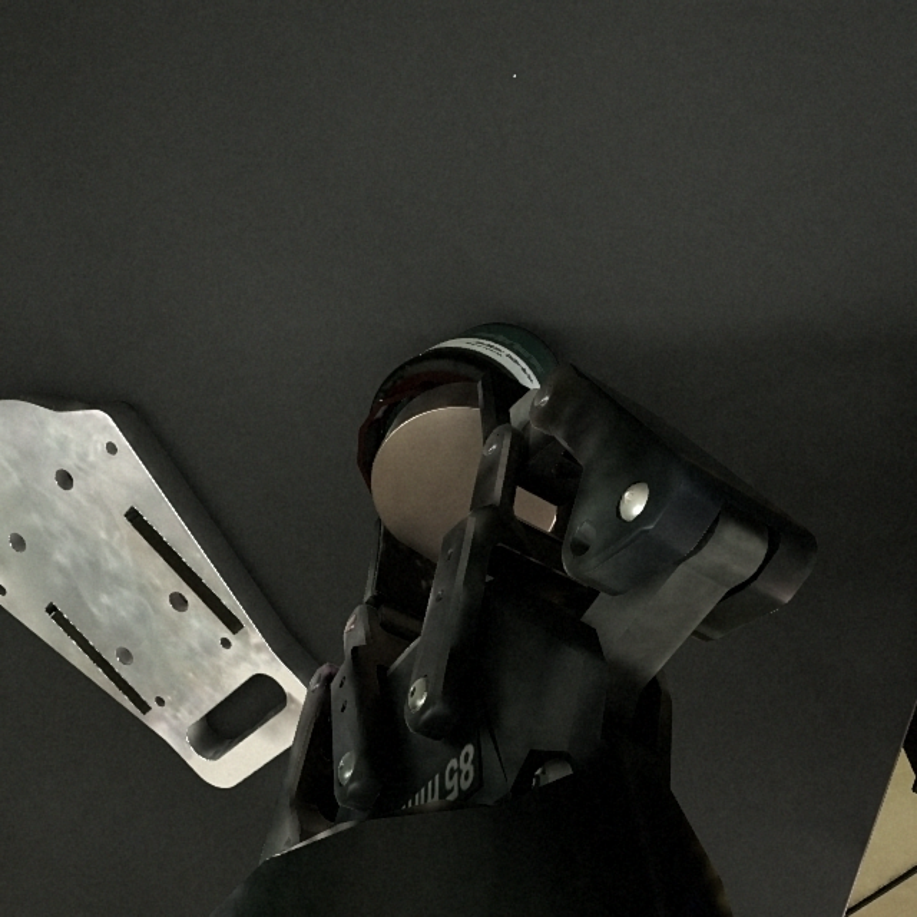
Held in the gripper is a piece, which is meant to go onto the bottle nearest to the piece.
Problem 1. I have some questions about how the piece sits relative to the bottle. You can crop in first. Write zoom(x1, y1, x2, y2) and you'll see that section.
zoom(240, 80, 740, 580)
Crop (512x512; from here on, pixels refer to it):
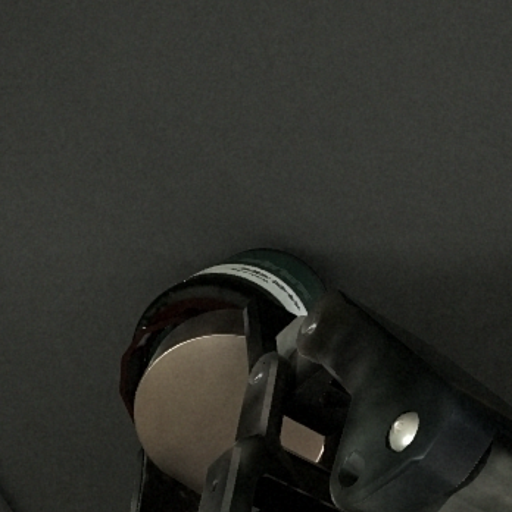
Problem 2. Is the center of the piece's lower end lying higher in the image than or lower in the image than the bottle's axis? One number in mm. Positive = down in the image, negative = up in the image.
-5
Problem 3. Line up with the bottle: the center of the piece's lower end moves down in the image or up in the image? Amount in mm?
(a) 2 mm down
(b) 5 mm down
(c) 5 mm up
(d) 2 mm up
b
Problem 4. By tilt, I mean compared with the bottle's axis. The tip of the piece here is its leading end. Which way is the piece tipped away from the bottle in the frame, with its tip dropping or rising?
rising
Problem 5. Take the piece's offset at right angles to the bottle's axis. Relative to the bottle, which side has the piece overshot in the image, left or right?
Right
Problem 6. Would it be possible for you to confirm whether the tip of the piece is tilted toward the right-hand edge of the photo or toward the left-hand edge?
It is tilted toward the left-hand edge.
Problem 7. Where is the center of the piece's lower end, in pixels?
[237, 393]
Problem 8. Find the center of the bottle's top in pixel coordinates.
[185, 389]
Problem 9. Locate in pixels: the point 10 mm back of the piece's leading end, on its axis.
[232, 409]
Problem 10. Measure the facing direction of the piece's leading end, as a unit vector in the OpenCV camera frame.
[0.14, -0.46, 0.88]
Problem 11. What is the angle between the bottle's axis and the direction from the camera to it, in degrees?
27.6
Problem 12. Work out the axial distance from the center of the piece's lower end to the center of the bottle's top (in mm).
12
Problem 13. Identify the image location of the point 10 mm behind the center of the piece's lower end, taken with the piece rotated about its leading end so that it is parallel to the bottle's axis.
[227, 404]
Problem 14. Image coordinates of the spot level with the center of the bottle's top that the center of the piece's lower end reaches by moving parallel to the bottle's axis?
[247, 380]
